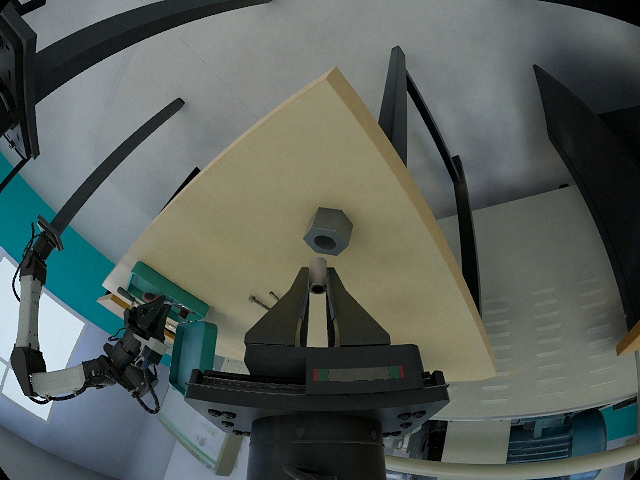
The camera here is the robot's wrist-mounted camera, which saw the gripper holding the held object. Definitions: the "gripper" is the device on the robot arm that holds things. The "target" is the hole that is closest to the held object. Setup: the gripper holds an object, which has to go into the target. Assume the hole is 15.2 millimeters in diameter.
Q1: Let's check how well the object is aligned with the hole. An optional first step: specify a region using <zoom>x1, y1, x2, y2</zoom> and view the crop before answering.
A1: <zoom>270, 210, 370, 310</zoom>
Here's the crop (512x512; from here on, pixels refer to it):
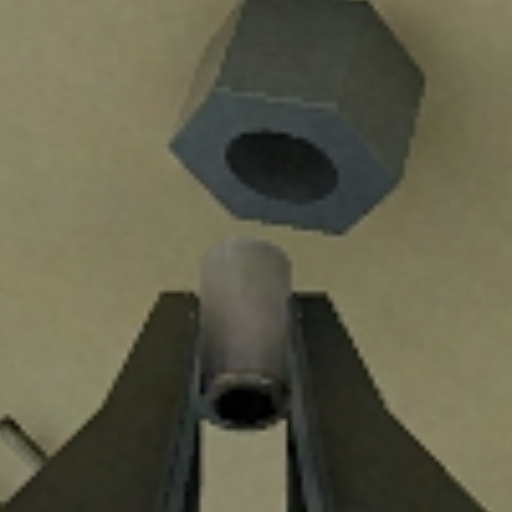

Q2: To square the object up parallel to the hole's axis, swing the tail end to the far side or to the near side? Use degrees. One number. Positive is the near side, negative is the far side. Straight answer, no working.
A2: -12

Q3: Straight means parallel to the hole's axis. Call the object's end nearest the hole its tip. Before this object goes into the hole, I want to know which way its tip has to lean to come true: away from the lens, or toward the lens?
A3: Toward the lens

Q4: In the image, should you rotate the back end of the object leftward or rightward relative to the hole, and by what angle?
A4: Leftward, 13°

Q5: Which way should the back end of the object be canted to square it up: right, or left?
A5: It should be canted left.

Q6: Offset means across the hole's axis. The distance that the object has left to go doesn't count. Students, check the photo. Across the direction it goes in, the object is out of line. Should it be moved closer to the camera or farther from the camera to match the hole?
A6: Closer

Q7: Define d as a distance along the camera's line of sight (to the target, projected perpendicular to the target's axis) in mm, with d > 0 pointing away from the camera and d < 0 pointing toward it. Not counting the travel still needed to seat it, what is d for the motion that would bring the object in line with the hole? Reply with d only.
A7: -5.7
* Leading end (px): [245, 265]
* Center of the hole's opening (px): [281, 167]
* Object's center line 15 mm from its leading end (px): [244, 356]
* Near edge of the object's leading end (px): [252, 233]
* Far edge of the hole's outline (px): [271, 198]
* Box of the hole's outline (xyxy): [225, 130, 337, 202]
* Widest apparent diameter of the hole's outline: 116 px
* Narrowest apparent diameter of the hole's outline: 67 px
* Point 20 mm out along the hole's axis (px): [241, 293]
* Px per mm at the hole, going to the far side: 4.4
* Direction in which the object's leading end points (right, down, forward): [0.00, -0.69, 0.72]
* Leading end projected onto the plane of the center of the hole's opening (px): [269, 189]
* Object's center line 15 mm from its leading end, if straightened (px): [213, 363]
